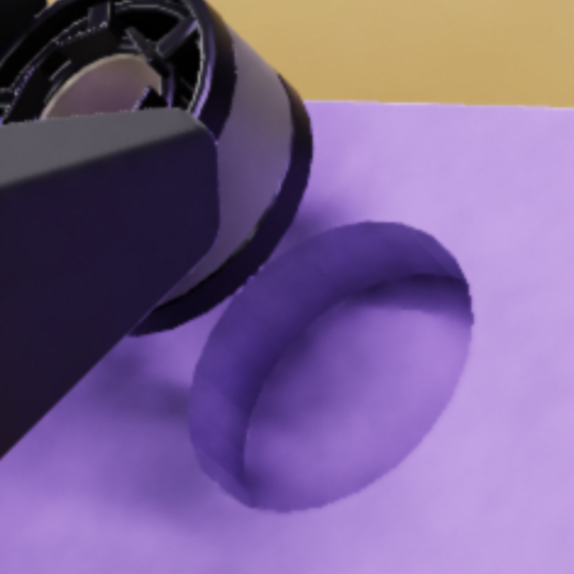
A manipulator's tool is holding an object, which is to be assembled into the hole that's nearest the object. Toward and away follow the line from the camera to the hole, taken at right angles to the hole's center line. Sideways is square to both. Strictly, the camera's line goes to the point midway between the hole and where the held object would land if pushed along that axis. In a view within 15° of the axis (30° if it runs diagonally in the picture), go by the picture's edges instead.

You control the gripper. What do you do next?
Shift the object 1.6 mm down in the image and 13.8 mm closer to the camera. Then push it straight in.
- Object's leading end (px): (180, 198)
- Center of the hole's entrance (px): (326, 363)
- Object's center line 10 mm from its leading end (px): (107, 132)
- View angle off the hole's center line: 45.0 degrees
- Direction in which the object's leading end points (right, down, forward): [0.52, 0.45, 0.72]
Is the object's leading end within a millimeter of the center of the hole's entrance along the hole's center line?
No
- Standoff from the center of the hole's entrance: 11.5 mm
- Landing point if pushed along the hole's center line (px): (256, 270)
